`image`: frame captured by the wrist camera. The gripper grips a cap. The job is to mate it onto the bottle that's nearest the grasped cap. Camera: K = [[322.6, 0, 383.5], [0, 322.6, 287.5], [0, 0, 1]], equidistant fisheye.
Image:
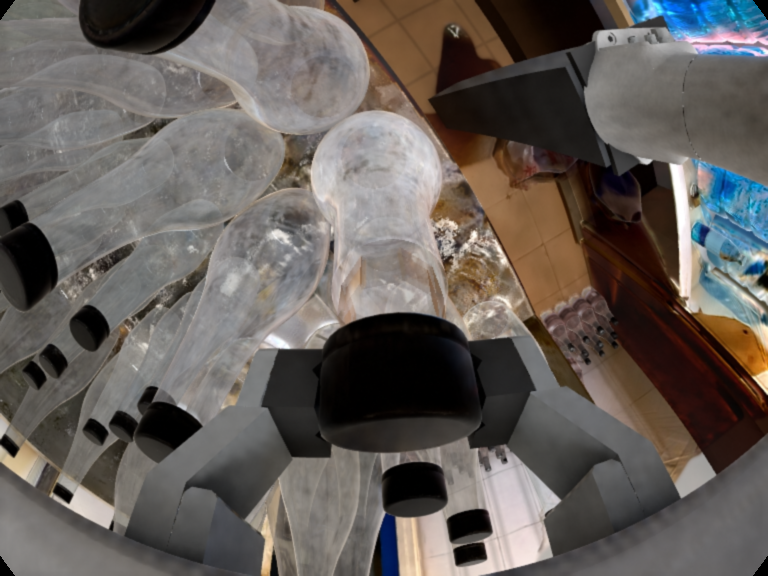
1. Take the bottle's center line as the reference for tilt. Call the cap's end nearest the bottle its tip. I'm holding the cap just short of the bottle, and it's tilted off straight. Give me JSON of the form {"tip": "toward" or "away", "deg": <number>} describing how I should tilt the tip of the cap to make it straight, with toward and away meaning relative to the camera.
{"tip": "away", "deg": 19}

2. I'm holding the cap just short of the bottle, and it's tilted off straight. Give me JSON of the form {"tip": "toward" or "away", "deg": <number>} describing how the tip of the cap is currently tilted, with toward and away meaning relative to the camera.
{"tip": "toward", "deg": 19}

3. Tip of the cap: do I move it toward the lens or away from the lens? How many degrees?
Away from the lens, 19°

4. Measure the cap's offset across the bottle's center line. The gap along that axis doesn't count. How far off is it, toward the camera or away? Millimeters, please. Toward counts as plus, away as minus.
-3.0 mm
